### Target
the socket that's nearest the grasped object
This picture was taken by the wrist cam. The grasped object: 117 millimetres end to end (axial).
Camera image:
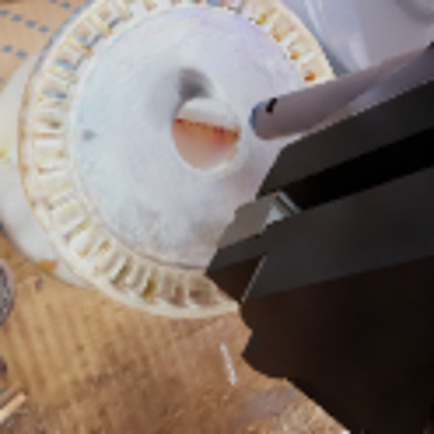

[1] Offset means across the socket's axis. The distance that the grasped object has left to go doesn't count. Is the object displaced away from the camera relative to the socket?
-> Yes
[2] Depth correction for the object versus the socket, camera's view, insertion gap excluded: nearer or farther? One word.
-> nearer
